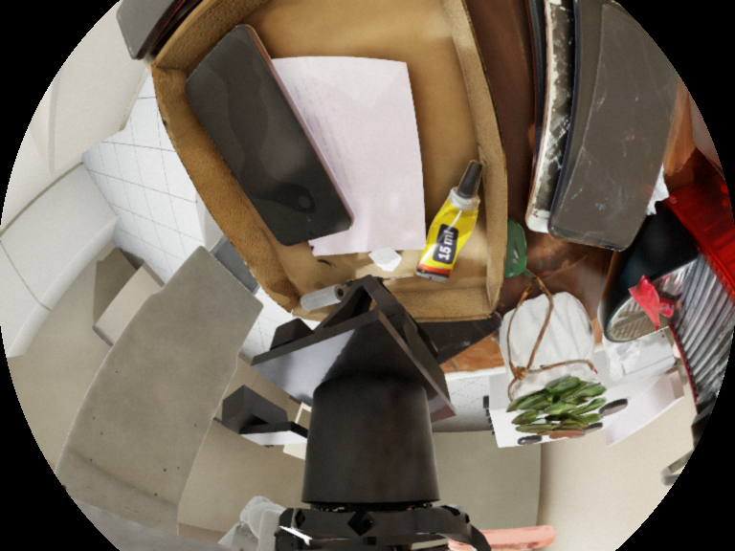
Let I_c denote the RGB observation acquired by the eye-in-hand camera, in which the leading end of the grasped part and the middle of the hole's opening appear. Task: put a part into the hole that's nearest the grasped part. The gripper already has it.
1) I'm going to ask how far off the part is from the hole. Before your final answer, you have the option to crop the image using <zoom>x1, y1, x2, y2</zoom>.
<zoom>290, 240, 390, 340</zoom>
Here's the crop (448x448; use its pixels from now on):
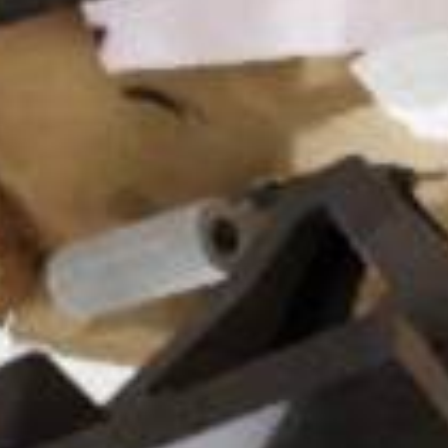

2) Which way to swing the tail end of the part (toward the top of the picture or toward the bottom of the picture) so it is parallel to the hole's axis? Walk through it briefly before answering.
Leading end at (260, 197)
30 mm back along its center line: (392, 179)
If it were straight, that would be at (394, 152)
The difference has a component of 24.7 px toward the bottom of the picture
At about 5.89 px/mm, that's 24.7 / 5.89 = 4.2 mm
Its tail end leans asin(4.2 / 30) = 8° that way, so its leading end points toward the top of the picture
Answer: up

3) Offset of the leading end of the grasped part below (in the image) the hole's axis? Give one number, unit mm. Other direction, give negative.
-4.8

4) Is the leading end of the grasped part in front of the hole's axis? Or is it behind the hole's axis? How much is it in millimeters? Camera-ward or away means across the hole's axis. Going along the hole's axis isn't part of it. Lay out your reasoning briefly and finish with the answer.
Leading end at (260, 197), hole at (224, 236)
Gap along the axis ≈ 4.8 mm
Pushed straight in, it lands at (241, 203)
Its miss has a component of 25.1 px away from the viewer
Scale that way ≈ 3.29 px/mm
Offset = 25.1 / 3.29 = 7.6 mm
Answer: 7.6 mm behind

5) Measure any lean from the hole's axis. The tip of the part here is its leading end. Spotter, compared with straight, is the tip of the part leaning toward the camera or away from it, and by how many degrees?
Away from the camera, 5°

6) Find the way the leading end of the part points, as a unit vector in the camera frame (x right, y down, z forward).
[-0.79, 0.12, 0.60]

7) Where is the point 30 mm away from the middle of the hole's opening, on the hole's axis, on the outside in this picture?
(358, 194)
